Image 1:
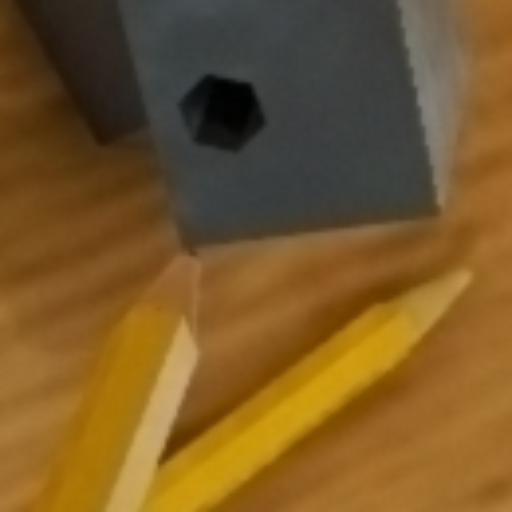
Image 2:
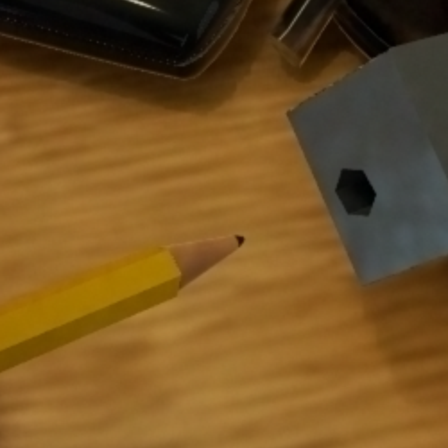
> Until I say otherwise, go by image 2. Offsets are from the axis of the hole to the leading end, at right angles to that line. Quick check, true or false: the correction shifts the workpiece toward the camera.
False
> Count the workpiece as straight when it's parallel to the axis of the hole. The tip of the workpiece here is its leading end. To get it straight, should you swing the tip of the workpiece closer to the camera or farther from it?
farther
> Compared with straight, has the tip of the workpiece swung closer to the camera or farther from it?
closer
